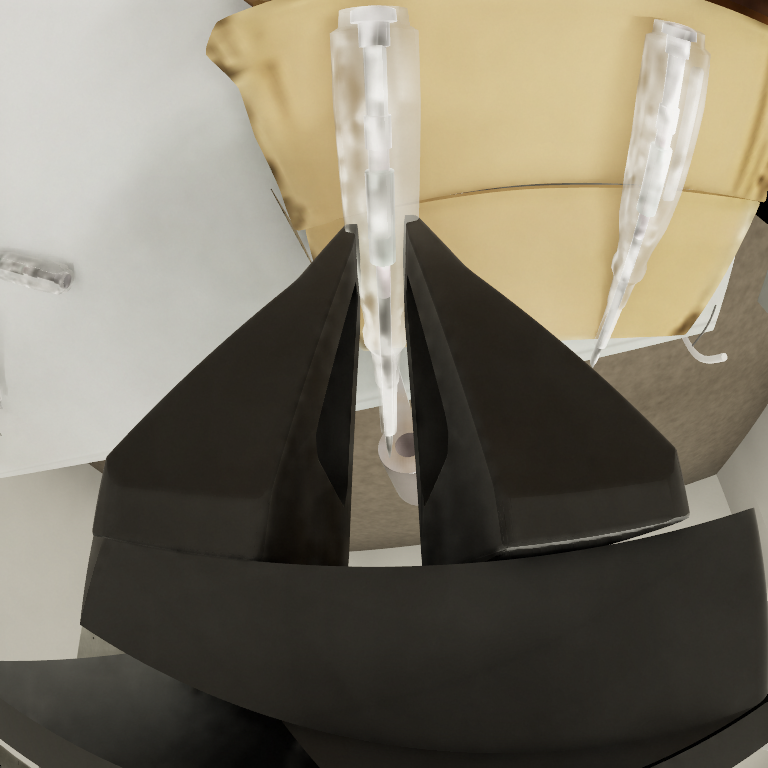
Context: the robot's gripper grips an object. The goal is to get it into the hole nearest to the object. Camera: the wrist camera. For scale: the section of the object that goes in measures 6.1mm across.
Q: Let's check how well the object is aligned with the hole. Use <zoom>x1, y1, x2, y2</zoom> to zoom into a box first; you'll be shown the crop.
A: <zoom>340, 400, 450, 510</zoom>
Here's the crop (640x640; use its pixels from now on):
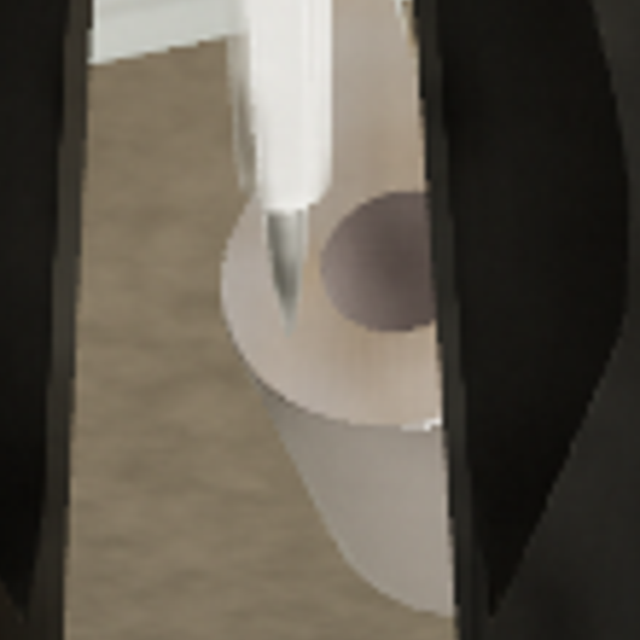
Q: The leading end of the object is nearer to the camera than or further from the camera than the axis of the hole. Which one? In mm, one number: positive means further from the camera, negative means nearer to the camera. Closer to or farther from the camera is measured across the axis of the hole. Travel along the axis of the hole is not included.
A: -3.2
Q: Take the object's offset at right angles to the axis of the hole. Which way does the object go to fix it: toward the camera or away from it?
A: Away from the camera, 3.2 mm.
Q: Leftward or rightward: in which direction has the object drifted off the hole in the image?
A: Leftward
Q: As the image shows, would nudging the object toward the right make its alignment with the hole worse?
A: No
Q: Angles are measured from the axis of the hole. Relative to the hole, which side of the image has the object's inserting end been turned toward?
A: Left
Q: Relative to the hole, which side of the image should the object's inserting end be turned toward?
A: Right
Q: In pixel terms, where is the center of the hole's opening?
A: x=402, y=260
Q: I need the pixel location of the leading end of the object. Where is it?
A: x=288, y=310
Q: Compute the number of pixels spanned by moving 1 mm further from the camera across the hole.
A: 11.6
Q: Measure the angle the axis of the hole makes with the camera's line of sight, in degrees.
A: 33.1
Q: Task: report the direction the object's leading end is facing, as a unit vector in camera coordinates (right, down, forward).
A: [0.03, 0.66, 0.75]
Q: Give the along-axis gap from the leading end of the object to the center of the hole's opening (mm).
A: 4.5
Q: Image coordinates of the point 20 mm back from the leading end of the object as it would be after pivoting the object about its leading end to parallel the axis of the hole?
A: x=216, y=152
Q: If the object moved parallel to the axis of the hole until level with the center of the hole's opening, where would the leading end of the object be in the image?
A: x=303, y=341
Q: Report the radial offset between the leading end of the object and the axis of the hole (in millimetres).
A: 9.4
